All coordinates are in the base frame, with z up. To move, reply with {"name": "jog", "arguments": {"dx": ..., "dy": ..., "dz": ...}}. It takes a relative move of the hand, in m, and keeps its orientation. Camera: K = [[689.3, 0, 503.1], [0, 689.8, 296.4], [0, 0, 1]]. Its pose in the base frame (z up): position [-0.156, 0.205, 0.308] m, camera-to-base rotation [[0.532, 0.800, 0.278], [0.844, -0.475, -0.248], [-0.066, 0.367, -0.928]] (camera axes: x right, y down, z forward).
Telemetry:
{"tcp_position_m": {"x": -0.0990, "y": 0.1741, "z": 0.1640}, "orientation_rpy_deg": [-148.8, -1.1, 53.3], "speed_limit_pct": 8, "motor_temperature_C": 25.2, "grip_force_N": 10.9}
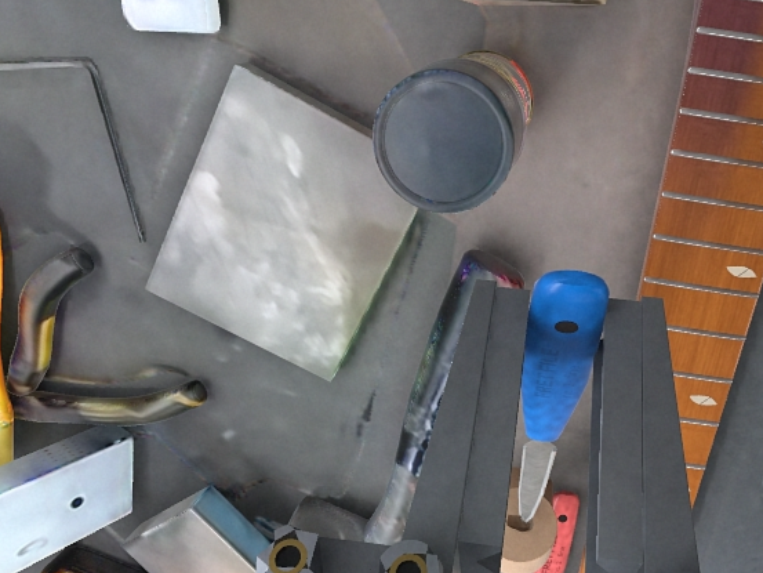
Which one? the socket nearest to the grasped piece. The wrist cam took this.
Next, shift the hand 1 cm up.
{"name": "jog", "arguments": {"dx": 0.0000, "dy": 0.0000, "dz": 0.0100}}
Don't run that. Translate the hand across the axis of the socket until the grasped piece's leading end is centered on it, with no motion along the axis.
{"name": "jog", "arguments": {"dx": -0.0013, "dy": -0.0017, "dz": -0.0001}}
